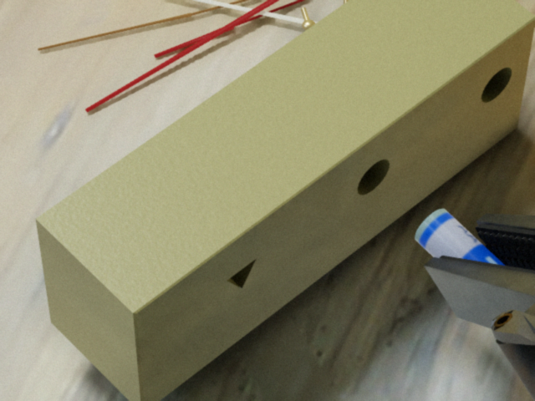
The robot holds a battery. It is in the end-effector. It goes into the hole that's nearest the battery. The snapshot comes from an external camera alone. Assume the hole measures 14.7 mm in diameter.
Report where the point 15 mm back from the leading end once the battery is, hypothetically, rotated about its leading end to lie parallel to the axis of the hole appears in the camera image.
(462, 251)

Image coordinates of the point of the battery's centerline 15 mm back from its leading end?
(461, 254)

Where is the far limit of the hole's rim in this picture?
(380, 183)

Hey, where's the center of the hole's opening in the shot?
(373, 177)

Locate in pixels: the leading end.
(429, 223)

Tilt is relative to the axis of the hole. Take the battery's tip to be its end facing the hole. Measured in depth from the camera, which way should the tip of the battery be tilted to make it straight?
Away from the camera

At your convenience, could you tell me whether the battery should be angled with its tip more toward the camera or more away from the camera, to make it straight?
Away

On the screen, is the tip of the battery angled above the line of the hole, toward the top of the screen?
Yes

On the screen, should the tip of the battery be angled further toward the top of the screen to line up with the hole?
No

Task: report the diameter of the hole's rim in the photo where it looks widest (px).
45 px

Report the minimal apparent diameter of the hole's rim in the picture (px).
18 px

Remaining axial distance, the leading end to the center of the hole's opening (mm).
26.0 mm

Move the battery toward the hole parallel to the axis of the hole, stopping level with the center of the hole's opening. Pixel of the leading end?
(373, 176)
